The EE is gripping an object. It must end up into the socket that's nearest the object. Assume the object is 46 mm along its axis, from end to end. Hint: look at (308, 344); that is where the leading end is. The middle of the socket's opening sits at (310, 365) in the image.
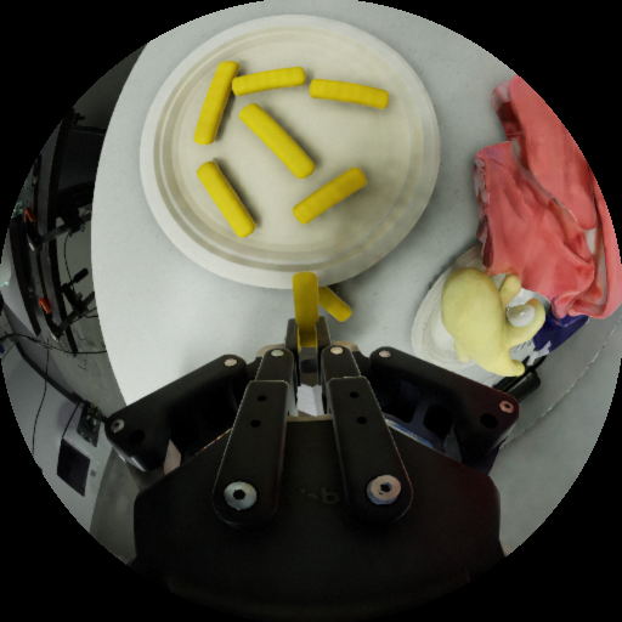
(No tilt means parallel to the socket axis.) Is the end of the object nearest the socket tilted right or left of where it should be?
left

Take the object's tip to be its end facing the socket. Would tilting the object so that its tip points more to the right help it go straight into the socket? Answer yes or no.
yes
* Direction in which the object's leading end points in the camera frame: [0.03, 0.81, 0.58]

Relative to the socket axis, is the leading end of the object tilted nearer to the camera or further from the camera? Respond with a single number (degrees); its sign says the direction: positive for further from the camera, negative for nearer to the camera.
0.9
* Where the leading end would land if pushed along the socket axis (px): (310, 357)
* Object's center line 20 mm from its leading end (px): (307, 317)

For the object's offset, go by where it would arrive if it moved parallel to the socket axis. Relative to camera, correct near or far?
Near

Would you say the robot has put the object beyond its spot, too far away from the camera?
Yes
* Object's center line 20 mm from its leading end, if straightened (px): (304, 317)
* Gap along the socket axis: 12.1 mm
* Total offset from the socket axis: 6.6 mm
